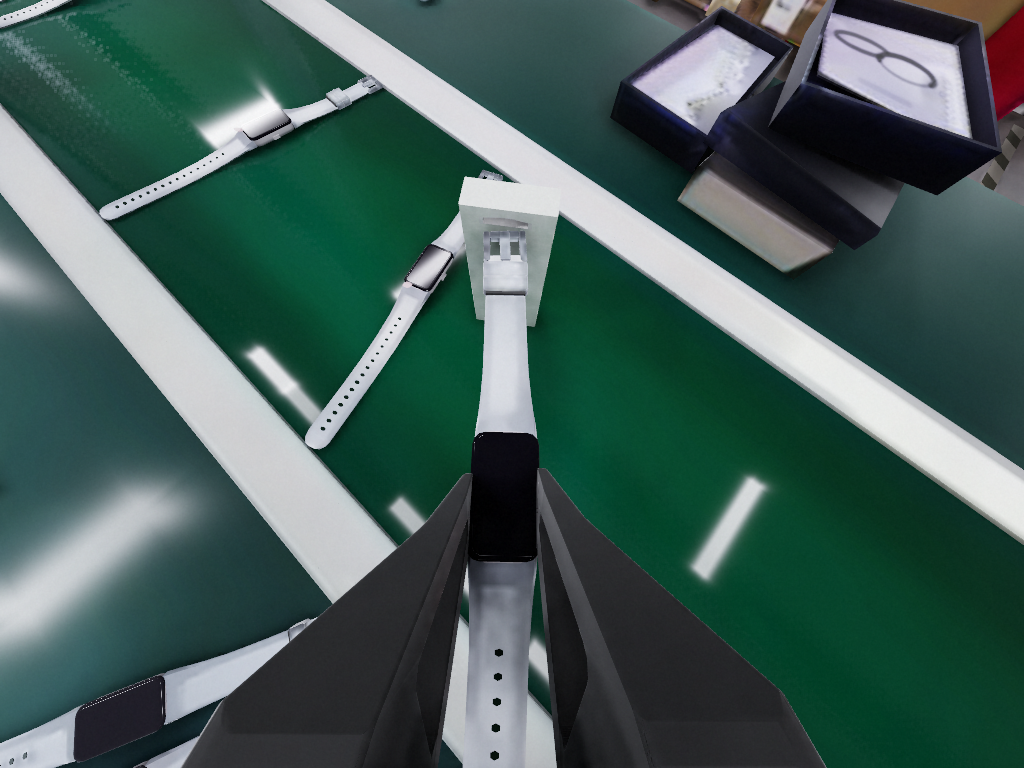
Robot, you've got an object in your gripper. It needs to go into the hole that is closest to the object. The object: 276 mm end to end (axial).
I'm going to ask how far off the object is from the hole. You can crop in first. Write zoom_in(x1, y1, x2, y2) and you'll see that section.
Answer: zoom_in(400, 200, 580, 380)
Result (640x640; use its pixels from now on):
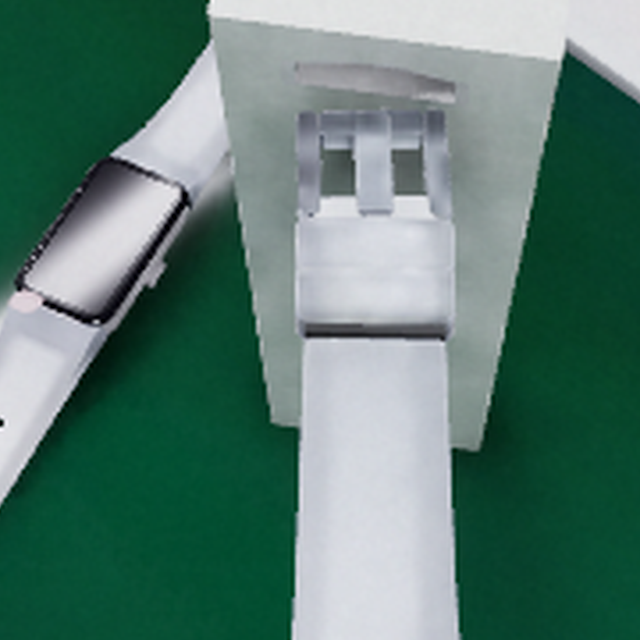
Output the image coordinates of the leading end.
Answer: [372, 111]
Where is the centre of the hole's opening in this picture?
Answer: [374, 79]
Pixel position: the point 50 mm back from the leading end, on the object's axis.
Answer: [368, 433]
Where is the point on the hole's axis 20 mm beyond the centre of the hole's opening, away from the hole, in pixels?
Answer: [353, 201]
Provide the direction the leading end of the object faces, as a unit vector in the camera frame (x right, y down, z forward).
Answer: [0.00, -0.95, 0.32]
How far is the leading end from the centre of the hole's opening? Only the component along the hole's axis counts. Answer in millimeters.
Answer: 1.9 mm
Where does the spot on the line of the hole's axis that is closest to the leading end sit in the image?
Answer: [372, 90]
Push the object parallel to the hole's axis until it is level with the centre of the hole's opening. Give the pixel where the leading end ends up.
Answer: [374, 100]
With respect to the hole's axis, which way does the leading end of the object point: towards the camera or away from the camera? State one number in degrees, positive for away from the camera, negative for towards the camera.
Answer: 1.7
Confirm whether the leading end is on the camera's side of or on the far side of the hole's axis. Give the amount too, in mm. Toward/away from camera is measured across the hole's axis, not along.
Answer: Far side, 3.6 mm
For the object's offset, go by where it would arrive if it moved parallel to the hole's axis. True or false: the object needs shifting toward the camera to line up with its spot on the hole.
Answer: True
